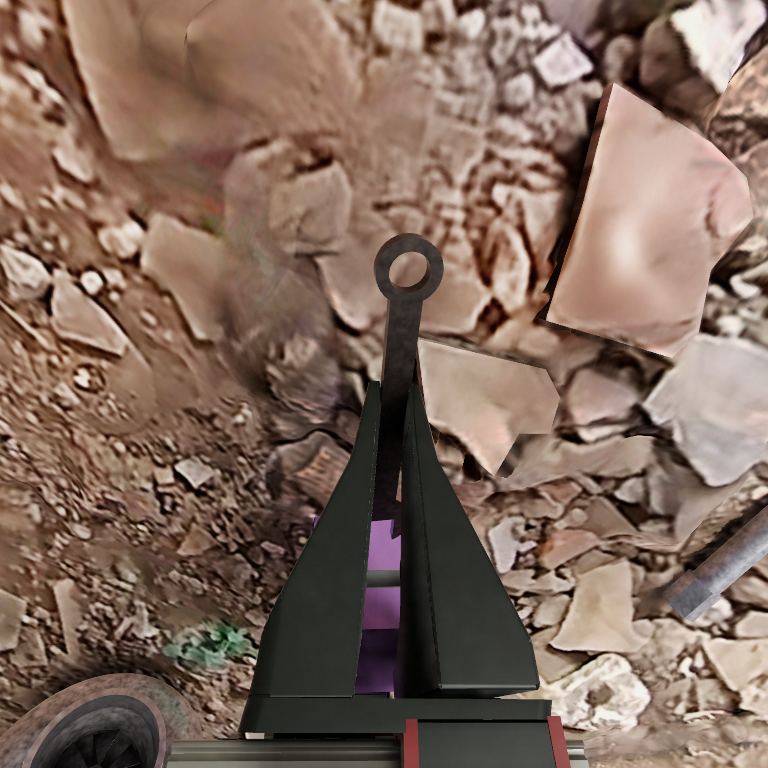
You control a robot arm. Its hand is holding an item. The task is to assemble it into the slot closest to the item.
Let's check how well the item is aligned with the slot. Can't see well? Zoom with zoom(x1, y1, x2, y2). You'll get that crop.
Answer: zoom(250, 340, 540, 630)
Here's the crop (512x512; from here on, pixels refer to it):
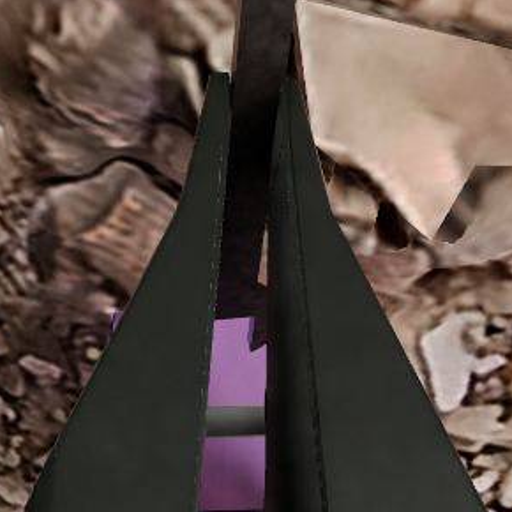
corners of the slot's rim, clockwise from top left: (160, 409), (270, 406), (273, 434), (159, 437)
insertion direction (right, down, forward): [-0.03, 0.93, 0.36]
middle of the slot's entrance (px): (216, 421)
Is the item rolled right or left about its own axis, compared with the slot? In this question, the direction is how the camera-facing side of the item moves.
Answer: right
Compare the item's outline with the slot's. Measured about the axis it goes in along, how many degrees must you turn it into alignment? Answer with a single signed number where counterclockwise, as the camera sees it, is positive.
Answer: -7 degrees
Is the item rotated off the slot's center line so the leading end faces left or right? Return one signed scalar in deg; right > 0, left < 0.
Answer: -3
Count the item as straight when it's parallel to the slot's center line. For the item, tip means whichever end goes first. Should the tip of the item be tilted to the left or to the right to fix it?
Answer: The tip should be tilted to the right.
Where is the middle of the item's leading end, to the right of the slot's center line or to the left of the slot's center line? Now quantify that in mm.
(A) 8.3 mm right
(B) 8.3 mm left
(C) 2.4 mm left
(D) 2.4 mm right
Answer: D
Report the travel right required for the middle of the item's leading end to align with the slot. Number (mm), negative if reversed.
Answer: -2.4
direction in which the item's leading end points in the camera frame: [-0.07, 0.82, 0.57]
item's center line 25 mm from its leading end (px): (235, 276)
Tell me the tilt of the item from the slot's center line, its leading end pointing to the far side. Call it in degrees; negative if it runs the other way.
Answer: 13
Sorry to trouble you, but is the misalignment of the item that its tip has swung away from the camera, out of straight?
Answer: Yes
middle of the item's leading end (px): (227, 347)
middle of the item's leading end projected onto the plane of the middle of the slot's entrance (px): (225, 421)
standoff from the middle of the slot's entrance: 22.9 mm
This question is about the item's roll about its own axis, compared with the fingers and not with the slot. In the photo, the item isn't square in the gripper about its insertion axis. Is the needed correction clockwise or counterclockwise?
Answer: Clockwise
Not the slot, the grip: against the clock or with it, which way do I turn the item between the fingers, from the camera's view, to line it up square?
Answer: with
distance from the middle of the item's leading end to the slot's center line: 2.4 mm
